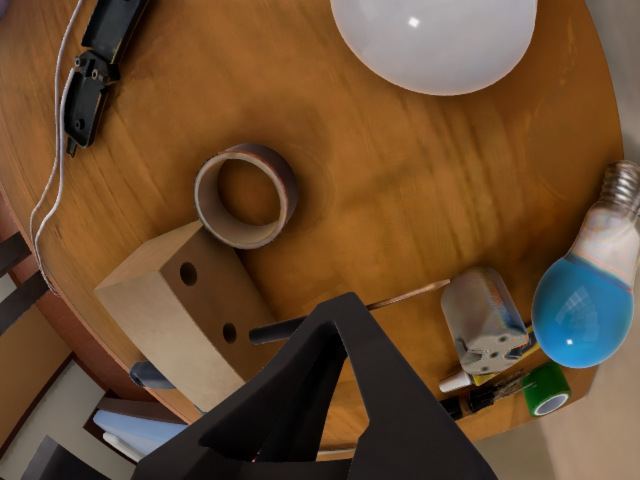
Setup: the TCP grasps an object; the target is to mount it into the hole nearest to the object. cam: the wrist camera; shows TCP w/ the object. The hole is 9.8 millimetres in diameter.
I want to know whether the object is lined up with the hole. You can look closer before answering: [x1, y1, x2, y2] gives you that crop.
[190, 260, 320, 390]
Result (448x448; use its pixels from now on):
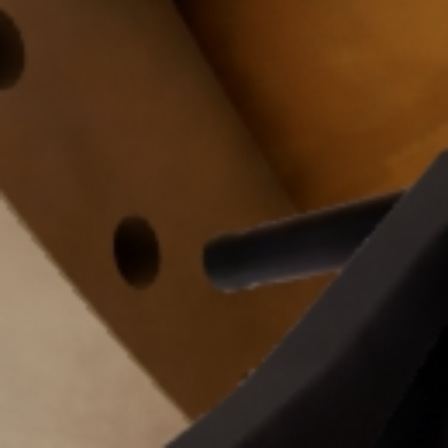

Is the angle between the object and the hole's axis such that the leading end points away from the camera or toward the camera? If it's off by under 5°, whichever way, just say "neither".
Away

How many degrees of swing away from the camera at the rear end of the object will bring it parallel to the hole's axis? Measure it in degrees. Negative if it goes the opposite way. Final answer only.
+12

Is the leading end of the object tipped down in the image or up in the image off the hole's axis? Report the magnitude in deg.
4° down

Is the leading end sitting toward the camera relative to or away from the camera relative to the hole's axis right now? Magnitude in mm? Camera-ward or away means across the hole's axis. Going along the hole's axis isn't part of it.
2 mm toward

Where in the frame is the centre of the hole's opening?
(137, 252)

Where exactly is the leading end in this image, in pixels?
(220, 263)

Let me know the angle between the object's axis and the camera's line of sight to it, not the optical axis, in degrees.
45

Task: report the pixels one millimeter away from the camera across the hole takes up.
4.7

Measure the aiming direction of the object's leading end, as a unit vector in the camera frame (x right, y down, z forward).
[-0.82, 0.35, 0.44]

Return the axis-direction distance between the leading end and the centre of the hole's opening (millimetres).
14

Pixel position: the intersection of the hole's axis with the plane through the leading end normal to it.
(226, 242)

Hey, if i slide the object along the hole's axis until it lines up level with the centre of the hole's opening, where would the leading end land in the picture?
(131, 272)
